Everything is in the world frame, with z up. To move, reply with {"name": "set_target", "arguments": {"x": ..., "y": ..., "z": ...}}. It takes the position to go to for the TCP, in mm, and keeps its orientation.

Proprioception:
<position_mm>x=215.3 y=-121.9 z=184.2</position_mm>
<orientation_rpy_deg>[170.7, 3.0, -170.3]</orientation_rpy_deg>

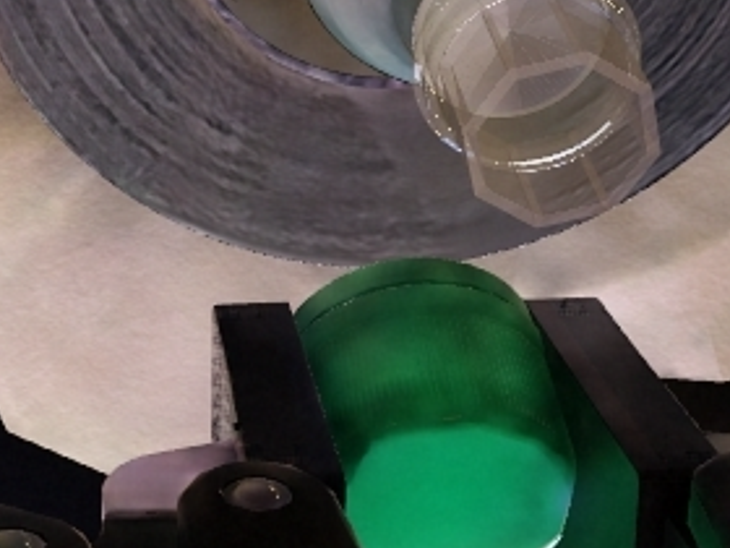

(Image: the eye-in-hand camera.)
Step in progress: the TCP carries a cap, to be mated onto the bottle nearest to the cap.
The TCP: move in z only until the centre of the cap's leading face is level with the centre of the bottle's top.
{"name": "set_target", "arguments": {"x": 215.3, "y": -121.9, "z": 161.9}}
